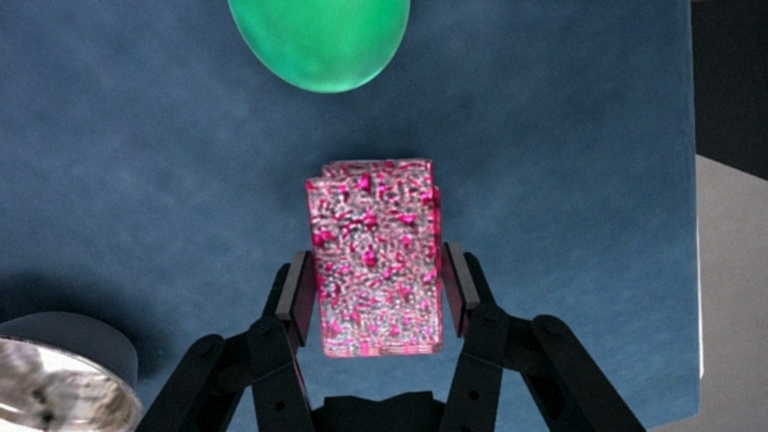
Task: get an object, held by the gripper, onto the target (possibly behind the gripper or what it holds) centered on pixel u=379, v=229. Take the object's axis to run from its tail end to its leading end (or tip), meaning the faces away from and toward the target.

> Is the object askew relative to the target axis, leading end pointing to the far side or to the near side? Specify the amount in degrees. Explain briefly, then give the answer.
If it were straight, the object would be seen about 43° from end-on
It's seen about 20° from end-on
Its tail end leans 43 - 20 = 23° to the near side, so its leading end points to the far side
=> 23° to the far side
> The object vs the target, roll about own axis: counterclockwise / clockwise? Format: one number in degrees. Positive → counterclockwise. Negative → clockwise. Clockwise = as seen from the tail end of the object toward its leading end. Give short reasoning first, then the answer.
Across its leading end, its midline runs from (322, 277) to (441, 272)
Matched to the target, that would run from (322, 278) to (441, 270)
So it's rolled about 1° clockwise
=> -1
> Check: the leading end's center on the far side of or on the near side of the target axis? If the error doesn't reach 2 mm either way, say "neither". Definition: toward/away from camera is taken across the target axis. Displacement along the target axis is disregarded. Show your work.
Leading end at (381, 274), target at (379, 229)
Gap along the axis ≈ 42.6 mm
Pushed straight on, it lands at (379, 227)
Its miss has a component of 1.2 px to the near side
Scale that way ≈ 1.33 px/mm
Offset = 1.2 / 1.33 = 0.9 mm
=> neither
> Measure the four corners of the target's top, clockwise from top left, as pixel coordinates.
(319, 165), (427, 157), (426, 278), (341, 285)
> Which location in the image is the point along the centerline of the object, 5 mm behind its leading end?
(381, 278)
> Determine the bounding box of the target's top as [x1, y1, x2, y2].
[319, 157, 427, 285]
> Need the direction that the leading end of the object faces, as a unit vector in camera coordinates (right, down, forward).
[0.00, -0.16, 0.99]
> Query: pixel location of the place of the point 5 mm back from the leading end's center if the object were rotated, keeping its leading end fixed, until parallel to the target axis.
(382, 281)
